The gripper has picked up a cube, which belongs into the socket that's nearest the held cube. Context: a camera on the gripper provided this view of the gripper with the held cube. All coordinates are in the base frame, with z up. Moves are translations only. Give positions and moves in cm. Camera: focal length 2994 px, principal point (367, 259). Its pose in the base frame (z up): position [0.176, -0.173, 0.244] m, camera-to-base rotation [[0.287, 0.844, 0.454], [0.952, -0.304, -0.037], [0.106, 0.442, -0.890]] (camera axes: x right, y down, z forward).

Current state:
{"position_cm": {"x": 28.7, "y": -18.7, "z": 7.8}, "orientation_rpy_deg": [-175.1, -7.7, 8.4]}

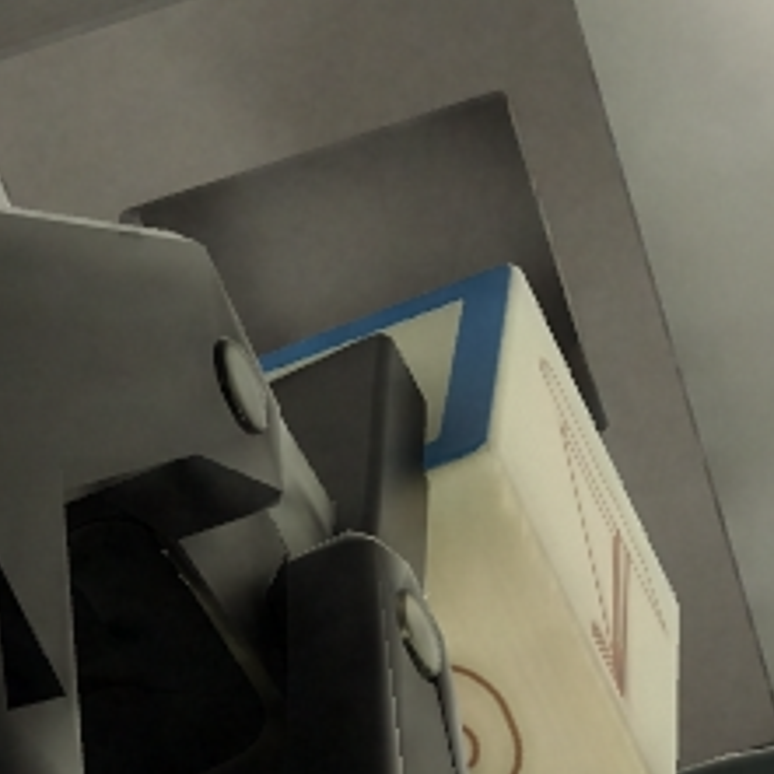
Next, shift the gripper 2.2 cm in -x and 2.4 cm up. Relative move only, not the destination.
{"x": -2.2, "y": 0.0, "z": 2.4}
